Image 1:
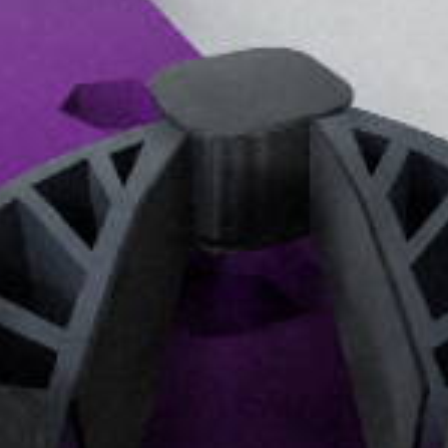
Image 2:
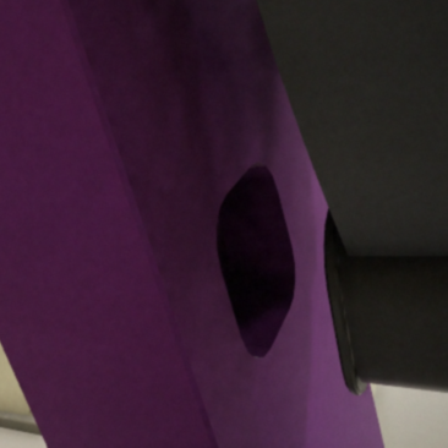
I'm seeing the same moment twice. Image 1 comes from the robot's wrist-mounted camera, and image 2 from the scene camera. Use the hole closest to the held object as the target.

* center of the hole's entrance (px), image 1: [230, 273]
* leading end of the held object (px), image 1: [252, 204]
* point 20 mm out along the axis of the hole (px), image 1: [235, 171]
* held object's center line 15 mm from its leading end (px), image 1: [249, 120]
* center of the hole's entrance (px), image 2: [261, 256]
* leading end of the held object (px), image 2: [340, 276]
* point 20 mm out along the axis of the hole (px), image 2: [407, 254]
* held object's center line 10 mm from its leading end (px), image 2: [426, 278]
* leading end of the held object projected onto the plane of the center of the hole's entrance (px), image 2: [255, 275]
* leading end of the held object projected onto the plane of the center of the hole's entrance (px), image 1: [248, 264]
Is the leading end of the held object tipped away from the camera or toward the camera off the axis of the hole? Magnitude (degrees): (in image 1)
0.9 deg toward
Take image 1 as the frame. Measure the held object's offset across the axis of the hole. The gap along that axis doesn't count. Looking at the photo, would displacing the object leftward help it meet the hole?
Yes
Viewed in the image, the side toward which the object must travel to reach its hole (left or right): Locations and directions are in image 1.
Left
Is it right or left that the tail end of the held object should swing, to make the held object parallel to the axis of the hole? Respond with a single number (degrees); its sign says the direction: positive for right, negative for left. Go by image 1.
4.2
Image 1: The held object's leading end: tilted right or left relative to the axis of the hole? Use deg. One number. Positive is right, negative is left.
4.2
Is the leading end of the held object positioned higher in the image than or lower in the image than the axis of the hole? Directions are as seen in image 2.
lower
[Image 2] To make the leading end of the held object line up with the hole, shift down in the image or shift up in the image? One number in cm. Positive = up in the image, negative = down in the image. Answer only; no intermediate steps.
0.31
